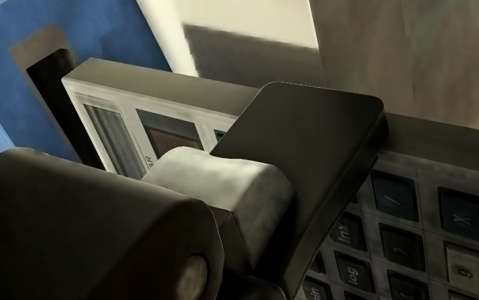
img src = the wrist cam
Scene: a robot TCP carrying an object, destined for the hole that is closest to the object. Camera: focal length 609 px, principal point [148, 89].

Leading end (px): [123, 167]
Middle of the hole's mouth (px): [107, 160]
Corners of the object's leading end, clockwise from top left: [59, 78], [89, 52], [172, 235], [151, 261]
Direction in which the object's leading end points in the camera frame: [-0.73, -0.16, 0.67]
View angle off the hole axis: 31°
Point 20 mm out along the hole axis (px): [145, 173]
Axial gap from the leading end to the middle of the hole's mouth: 9.6 mm
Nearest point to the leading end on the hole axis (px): [124, 166]
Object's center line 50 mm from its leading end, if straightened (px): [247, 208]

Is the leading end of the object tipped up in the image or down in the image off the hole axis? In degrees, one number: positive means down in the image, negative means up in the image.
-1

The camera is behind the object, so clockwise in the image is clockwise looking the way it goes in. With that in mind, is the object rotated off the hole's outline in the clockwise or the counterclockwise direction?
It's rotated off in the counterclockwise direction.

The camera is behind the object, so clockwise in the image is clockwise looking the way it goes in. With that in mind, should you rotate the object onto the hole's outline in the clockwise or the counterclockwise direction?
Rotate it in the clockwise direction.

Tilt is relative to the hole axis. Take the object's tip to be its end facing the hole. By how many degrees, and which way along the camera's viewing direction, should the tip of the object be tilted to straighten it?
15° away from the camera

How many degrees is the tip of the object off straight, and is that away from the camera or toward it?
15°, toward the camera

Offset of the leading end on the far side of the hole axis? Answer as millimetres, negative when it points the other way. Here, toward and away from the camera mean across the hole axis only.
-0.3
